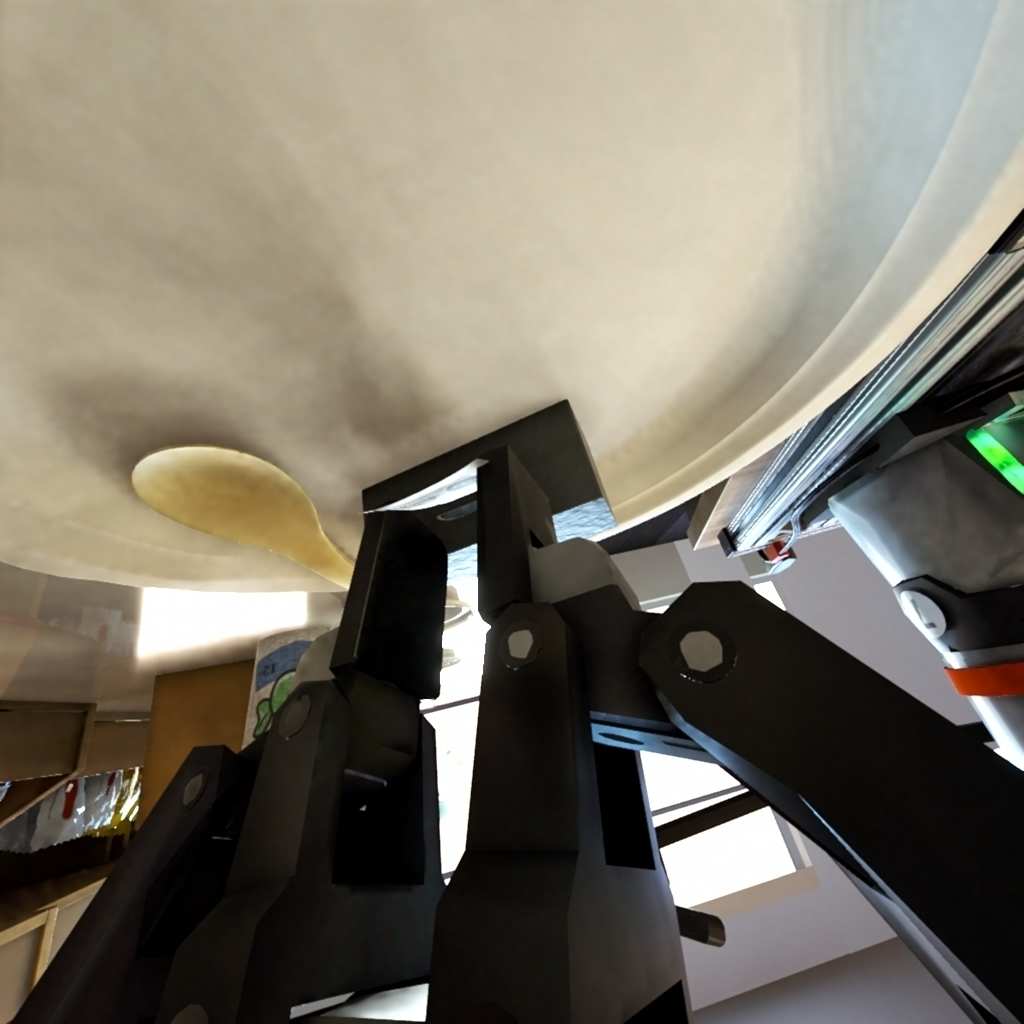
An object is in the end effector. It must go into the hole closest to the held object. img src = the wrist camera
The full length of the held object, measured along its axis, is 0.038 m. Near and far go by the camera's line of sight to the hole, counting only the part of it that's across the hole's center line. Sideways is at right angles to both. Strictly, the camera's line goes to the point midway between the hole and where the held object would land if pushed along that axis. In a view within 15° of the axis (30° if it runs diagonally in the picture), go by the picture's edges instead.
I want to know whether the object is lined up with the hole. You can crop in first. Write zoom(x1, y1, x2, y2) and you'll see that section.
zoom(300, 290, 580, 570)
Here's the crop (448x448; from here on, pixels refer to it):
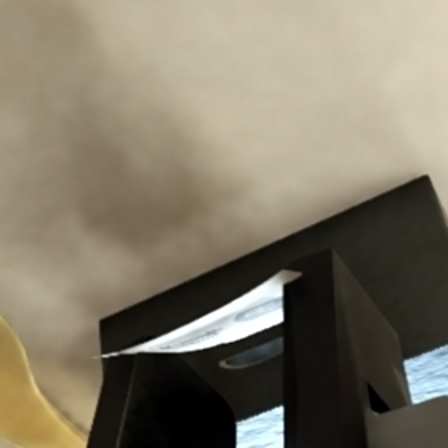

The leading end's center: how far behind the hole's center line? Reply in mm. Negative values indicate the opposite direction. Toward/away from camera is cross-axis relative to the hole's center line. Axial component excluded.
-2

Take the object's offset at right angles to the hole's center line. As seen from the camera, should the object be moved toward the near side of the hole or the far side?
far

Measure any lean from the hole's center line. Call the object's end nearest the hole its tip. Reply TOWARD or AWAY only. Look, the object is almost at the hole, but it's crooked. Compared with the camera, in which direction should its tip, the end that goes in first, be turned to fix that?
TOWARD

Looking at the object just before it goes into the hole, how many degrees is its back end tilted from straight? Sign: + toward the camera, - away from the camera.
+21°

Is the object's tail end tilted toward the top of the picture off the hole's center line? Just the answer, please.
No

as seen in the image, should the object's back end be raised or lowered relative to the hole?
it should be raised.

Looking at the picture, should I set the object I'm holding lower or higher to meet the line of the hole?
lower
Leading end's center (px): [288, 315]
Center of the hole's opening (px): [289, 342]
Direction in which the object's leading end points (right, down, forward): [0.24, -0.08, 0.97]
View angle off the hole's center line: 34 deg
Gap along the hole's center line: 8 mm
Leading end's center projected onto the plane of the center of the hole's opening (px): [308, 331]
